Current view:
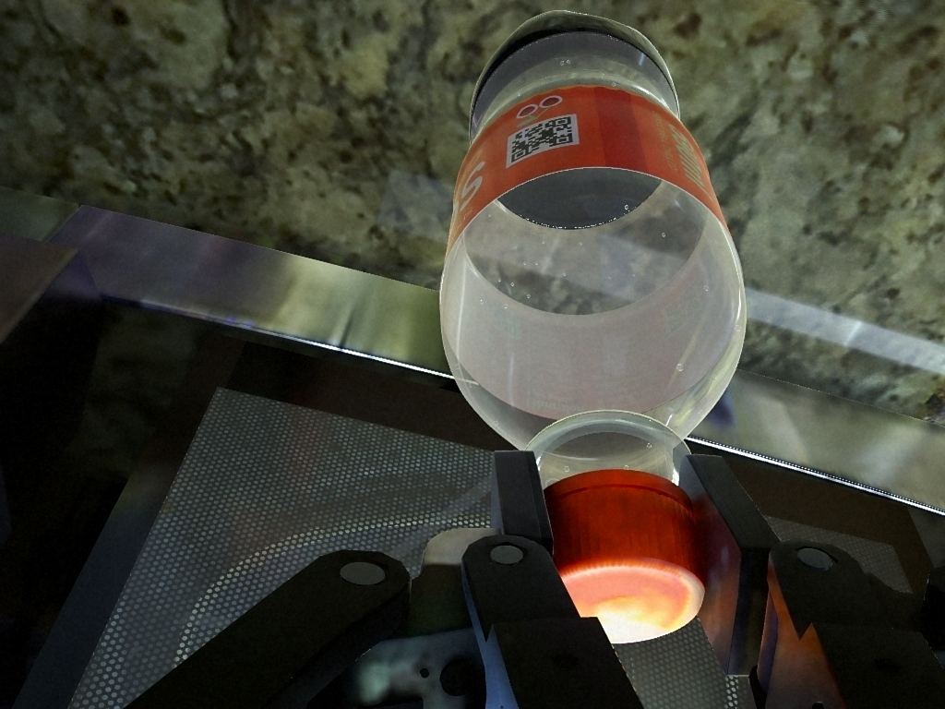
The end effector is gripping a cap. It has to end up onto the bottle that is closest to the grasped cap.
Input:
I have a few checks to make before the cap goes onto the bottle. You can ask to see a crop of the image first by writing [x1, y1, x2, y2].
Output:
[430, 320, 800, 690]
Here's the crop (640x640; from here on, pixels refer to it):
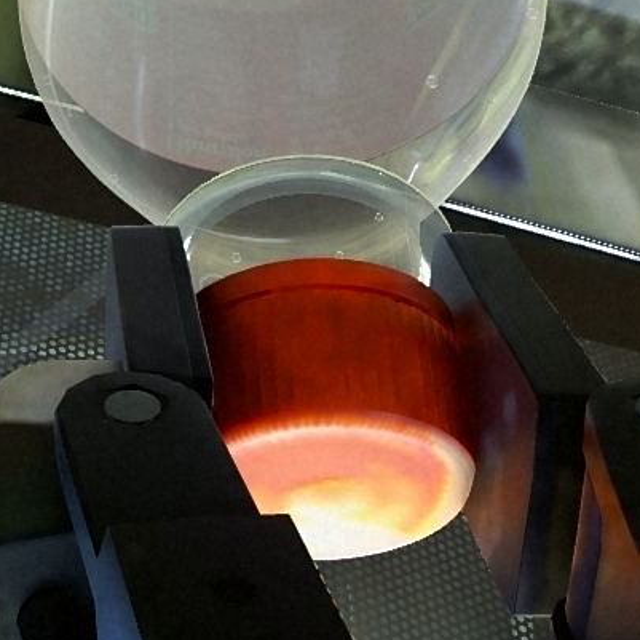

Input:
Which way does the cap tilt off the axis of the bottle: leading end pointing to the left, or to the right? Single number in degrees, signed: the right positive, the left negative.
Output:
0

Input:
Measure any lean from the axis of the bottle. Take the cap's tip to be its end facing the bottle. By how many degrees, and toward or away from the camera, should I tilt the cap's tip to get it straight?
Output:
11 degrees, away from the camera.

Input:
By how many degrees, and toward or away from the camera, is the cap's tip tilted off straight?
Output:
11 degrees, toward the camera.
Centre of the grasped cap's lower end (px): (308, 343)
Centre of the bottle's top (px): (303, 283)
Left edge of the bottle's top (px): (148, 294)
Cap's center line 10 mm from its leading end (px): (317, 431)
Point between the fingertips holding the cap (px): (294, 311)
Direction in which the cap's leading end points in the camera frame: [0.02, -0.73, 0.68]
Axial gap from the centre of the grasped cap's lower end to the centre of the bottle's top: 8.9 mm
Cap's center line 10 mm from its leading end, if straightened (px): (315, 420)
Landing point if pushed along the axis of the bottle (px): (303, 282)
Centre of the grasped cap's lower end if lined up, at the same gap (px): (308, 345)
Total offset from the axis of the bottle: 0.3 mm
